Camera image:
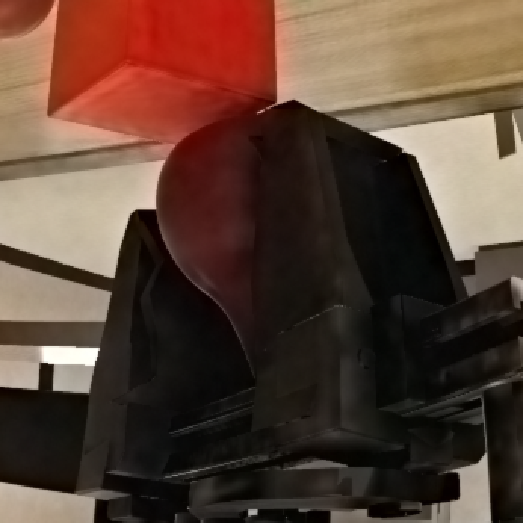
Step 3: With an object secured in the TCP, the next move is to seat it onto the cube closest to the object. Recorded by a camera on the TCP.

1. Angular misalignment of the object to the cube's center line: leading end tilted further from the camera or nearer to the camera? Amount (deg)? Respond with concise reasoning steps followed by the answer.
If it were straight, the object would be seen about 72° from end-on
It's seen about 62° from end-on
Its rear end leans 72 - 62 = 10° nearer to the camera, so its leading end points further from the camera
=> further, 10°
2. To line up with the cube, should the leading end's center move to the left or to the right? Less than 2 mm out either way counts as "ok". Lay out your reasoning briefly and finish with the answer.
Leading end at (246, 155), cube at (159, 112)
Gap along the axis ≈ 6.1 mm
Pushed straight on, it lands at (247, 122)
Its miss has a component of 87.9 px to the right
Scale that way ≈ 5.8 px/mm
Offset = 87.9 / 5.8 = 15.2 mm
=> left
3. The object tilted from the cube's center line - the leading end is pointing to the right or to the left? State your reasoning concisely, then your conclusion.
Leading end at (246, 155)
10 mm back along its center line: (256, 208)
If it were straight, that would be at (246, 212)
The difference has a component of 9.1 px to the right
At about 5.97 px/mm, that's 9.1 / 5.97 = 1.5 mm
Its rear end leans asin(1.5 / 10) = 9° that way, so its leading end points to the left
=> left
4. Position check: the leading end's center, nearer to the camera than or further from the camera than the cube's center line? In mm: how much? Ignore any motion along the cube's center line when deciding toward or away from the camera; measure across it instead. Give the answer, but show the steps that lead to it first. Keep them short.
Leading end at (246, 155), cube at (159, 112)
Gap along the axis ≈ 6.1 mm
Pushed straight on, it lands at (247, 122)
Its miss has a component of 7.9 px further from the camera
Scale that way ≈ 2.09 px/mm
Offset = 7.9 / 2.09 = 3.8 mm
=> further, 3.8 mm
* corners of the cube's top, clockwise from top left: (44, 118), (122, 60), (283, 106), (187, 151)
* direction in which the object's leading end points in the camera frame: [-0.11, -0.84, 0.53]
